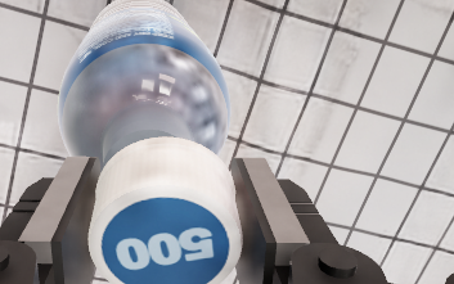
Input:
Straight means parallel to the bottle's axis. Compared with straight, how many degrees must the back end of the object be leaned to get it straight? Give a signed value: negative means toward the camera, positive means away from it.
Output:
-7°
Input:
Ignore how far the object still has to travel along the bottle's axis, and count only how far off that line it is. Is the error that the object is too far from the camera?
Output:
No
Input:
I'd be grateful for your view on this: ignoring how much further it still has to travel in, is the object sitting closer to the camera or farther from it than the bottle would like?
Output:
closer
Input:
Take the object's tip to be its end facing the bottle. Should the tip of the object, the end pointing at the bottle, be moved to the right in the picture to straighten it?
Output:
No
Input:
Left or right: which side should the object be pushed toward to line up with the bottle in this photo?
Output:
left
